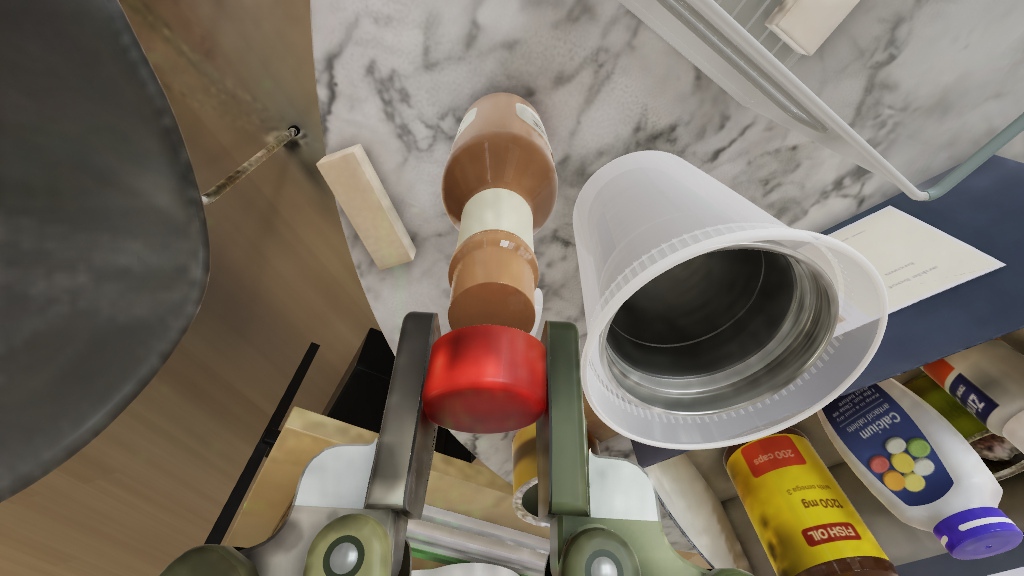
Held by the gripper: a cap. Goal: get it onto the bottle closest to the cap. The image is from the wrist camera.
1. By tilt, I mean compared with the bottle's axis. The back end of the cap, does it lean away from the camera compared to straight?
Yes
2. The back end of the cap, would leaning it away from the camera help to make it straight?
No
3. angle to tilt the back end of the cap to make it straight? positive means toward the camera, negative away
+18°
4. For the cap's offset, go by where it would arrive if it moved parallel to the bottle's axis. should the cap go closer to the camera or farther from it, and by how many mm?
farther from the camera, 6 mm
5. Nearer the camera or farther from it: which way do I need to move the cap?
Farther from it.
